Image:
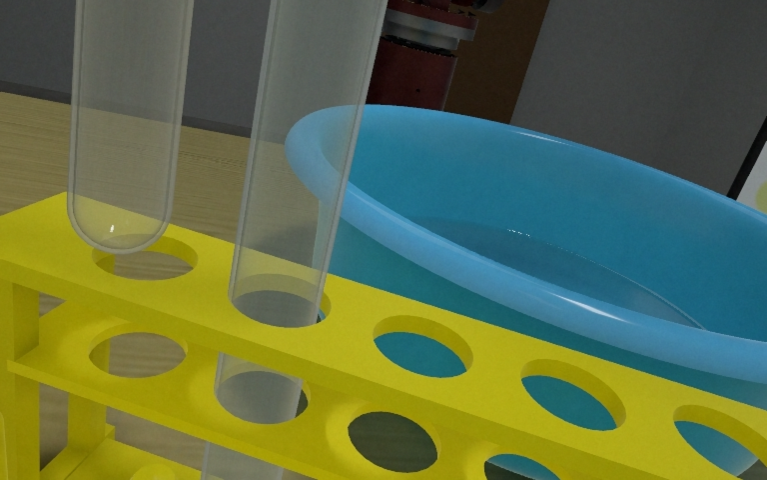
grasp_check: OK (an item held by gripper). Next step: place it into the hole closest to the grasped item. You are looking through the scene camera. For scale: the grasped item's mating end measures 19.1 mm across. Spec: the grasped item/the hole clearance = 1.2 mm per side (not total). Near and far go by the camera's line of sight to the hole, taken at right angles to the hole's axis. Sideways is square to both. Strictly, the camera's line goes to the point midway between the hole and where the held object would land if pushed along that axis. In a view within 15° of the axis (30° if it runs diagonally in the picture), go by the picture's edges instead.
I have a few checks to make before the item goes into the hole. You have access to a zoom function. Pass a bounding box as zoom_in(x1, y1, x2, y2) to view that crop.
zoom_in(0, 0, 450, 450)
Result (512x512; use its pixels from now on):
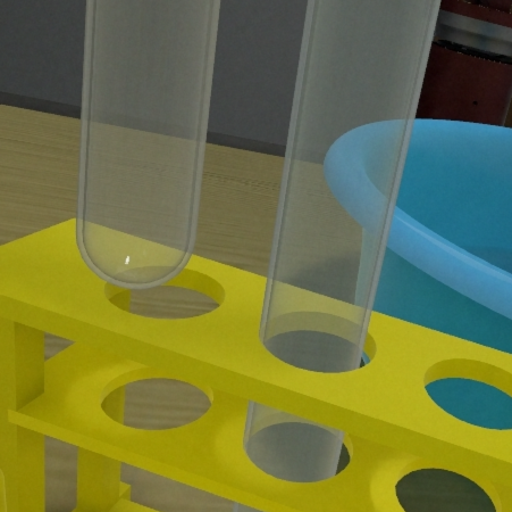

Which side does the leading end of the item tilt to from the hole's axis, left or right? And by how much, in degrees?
left, 0.7 degrees
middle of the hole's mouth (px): (166, 290)
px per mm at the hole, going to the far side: 2.4
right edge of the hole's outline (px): (225, 293)
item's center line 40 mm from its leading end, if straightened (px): (146, 64)

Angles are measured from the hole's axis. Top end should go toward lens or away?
toward

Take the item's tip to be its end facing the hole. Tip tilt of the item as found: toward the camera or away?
As found, the tip is tilted 6.2° toward the camera.
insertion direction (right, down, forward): [-0.23, 0.89, 0.39]

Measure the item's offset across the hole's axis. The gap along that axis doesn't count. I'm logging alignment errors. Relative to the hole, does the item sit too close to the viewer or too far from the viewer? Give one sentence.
It sits too close to the viewer.

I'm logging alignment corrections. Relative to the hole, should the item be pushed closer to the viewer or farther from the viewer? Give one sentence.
It should be pushed farther from the viewer.
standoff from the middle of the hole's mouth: 2.4 mm

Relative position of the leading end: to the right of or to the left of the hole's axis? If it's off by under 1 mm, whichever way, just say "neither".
left

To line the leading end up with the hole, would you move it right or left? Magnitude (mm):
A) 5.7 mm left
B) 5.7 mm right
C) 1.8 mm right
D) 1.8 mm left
B
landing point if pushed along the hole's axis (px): (133, 297)
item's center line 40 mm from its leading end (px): (150, 62)
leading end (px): (133, 285)
